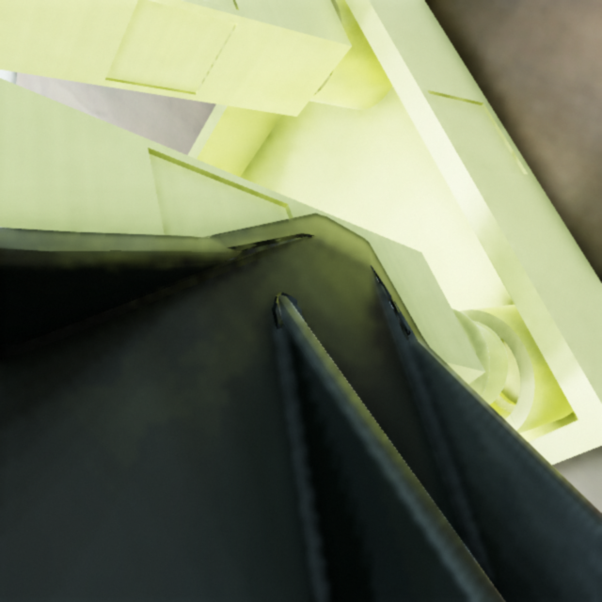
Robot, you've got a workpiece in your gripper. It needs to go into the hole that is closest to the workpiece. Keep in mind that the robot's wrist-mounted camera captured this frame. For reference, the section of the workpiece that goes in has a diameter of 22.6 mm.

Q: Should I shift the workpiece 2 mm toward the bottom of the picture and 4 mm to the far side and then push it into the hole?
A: Not yet. Swing the workpiece's tail end 15° toward the bottom of the picture and 6° to the far side, pivoting on its leading end. Then make that move, and slide it straight in.

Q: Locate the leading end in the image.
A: (470, 367)

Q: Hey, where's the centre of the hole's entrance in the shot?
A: (473, 375)

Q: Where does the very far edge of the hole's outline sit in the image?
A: (434, 384)

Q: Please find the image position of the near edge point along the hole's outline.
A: (518, 366)

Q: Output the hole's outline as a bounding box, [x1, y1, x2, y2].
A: [433, 324, 520, 426]

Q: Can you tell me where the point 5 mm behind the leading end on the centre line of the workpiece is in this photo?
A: (457, 364)

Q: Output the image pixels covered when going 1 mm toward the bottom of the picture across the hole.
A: 4.2

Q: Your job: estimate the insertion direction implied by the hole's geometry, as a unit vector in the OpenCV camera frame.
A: [0.79, -0.06, 0.62]

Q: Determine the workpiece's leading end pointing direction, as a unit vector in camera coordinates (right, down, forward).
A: [0.76, 0.21, 0.62]

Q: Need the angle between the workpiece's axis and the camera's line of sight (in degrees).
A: 35

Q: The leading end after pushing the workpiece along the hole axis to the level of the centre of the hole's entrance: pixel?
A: (484, 364)

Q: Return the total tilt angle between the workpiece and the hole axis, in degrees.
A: 16
